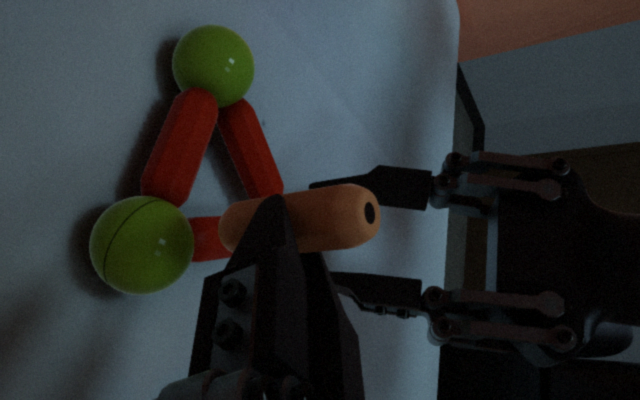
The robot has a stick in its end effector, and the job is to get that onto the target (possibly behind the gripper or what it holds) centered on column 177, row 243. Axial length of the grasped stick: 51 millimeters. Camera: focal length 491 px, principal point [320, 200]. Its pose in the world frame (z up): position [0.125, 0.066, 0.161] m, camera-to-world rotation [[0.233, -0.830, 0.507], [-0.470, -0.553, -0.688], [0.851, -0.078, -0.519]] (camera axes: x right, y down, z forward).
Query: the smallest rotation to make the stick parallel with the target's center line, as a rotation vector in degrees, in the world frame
[3, -2, 0]
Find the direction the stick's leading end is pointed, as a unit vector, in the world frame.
[-0.03, -0.05, -1.00]
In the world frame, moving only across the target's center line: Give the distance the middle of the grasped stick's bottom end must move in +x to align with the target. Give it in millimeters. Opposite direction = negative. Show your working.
Move down in the image ≈ 3.3 mm, along [-0.85, -0.53, 0.00]
Move away from the camera ≈ -5.6 mm, along [0.53, -0.85, 0.00]
x: 3.3 × -0.85 + -5.6 × 0.53 = -5.8 mm
So: -5.8
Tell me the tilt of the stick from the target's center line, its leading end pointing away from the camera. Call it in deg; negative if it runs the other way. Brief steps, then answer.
Leading end at [231, 230]
50 mm back along its center line: [368, 213]
If it were straight, that would be at [370, 222]
The difference has a component of 1.9 px toward the camera
At about 1.61 px/mm, that's 1.9 / 1.61 = 1.2 mm
Its tail end leans asin(1.2 / 50) = 1° that way, so its leading end points away from the camera
So: 1
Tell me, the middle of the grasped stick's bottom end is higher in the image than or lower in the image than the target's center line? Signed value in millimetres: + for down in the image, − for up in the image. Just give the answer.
-3.3
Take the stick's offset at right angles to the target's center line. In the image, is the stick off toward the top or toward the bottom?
Top
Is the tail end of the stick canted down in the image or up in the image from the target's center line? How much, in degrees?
up, 3°
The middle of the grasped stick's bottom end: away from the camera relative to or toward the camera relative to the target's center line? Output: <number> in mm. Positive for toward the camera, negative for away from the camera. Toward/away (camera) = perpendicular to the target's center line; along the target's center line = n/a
-5.6
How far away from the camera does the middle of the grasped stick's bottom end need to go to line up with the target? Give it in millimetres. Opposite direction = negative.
-5.6
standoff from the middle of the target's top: 18.5 mm
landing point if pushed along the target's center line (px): [190, 233]
